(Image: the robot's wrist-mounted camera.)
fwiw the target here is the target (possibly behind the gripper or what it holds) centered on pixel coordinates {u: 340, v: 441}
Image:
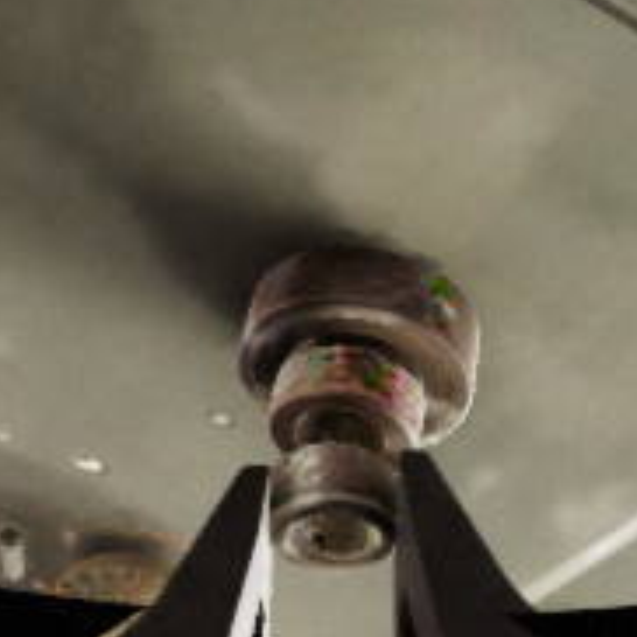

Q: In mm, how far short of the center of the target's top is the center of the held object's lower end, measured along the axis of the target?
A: 4.2 mm
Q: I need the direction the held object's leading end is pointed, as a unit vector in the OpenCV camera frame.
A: [0.00, -0.72, 0.70]
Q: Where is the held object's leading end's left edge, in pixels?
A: (267, 472)
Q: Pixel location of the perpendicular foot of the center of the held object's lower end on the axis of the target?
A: (334, 470)
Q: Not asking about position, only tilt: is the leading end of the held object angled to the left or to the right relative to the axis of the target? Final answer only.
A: left
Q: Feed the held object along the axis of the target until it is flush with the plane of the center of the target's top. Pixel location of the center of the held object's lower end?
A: (339, 450)
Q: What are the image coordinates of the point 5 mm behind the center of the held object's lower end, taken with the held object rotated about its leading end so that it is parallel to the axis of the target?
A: (326, 513)
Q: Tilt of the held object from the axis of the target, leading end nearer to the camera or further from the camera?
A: further
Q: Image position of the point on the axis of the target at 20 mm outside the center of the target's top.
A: (309, 584)
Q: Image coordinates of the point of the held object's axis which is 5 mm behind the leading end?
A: (333, 513)
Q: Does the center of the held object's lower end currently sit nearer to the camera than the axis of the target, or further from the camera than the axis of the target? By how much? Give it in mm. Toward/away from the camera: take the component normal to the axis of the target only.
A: further, 1.9 mm
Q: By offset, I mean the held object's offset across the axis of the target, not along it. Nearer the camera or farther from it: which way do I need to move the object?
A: Nearer the camera.
